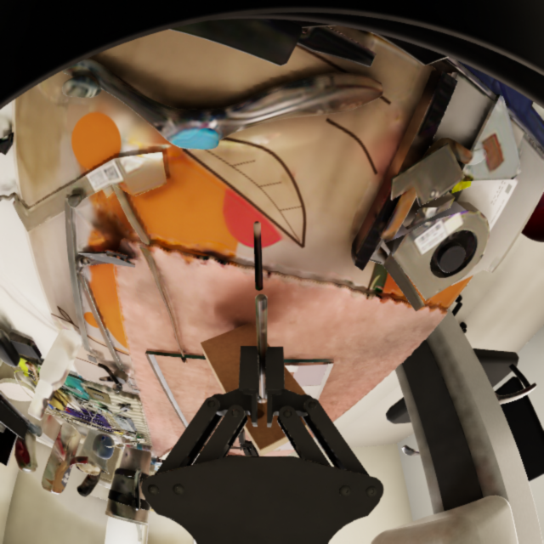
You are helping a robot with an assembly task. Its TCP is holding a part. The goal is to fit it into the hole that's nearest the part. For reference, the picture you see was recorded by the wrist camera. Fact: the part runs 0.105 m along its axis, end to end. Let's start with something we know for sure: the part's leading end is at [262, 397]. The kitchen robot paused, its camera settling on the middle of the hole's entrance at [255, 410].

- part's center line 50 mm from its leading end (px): [260, 342]
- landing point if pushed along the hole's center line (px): [263, 415]
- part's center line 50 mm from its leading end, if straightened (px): [260, 344]
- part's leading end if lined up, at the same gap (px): [253, 391]
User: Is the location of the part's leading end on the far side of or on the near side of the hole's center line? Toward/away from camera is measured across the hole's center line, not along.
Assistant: near side
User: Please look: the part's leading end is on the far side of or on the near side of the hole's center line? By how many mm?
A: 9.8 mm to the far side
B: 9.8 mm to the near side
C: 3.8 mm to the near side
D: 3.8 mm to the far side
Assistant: C
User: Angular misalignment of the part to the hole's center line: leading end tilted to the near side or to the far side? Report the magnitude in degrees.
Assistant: near side, 1.6 degrees
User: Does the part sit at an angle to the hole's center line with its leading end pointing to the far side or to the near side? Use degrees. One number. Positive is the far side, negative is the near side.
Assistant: -1.6
